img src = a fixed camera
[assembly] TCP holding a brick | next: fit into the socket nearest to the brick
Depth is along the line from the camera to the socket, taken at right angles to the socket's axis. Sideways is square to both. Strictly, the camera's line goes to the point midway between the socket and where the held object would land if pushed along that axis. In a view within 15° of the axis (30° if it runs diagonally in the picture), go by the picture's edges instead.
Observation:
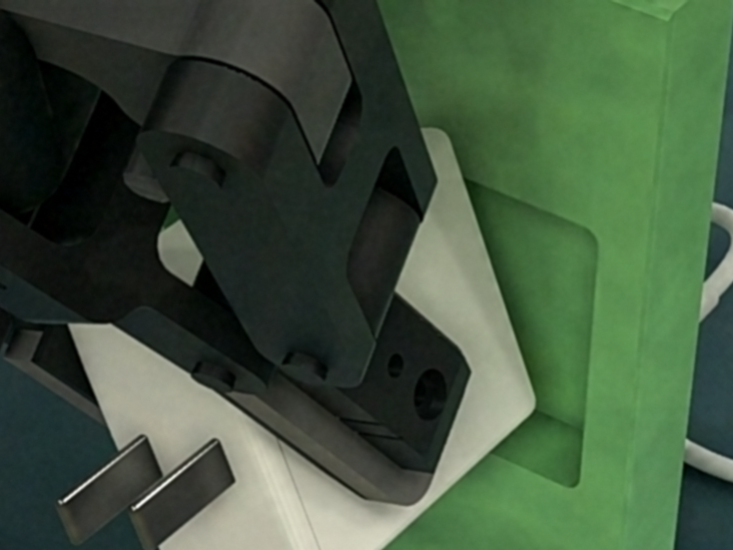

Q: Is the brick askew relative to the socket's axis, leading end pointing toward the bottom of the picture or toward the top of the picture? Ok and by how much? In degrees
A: 1° down
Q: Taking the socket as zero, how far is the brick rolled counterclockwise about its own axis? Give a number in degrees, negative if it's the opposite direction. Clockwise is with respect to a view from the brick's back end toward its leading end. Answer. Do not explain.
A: 24
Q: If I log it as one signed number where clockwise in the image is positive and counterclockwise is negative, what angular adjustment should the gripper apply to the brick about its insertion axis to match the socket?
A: 24°
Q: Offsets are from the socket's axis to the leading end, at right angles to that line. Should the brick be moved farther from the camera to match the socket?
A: No
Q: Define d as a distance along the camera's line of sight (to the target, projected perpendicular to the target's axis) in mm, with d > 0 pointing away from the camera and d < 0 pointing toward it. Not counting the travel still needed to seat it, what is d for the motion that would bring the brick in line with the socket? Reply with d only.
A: -1
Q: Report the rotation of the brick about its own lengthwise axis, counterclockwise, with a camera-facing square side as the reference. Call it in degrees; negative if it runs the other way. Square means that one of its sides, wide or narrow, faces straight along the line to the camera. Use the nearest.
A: -28
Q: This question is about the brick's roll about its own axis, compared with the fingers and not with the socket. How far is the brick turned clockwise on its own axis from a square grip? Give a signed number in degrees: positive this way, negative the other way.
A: -5
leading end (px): (422, 269)
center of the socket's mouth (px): (500, 330)
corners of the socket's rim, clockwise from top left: (417, 158), (599, 232), (579, 493), (411, 417)
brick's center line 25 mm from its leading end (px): (311, 358)
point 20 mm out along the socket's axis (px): (417, 404)
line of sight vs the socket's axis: 47°
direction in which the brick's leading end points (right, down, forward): [0.54, -0.52, 0.66]
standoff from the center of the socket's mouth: 3 mm
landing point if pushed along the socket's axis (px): (433, 261)
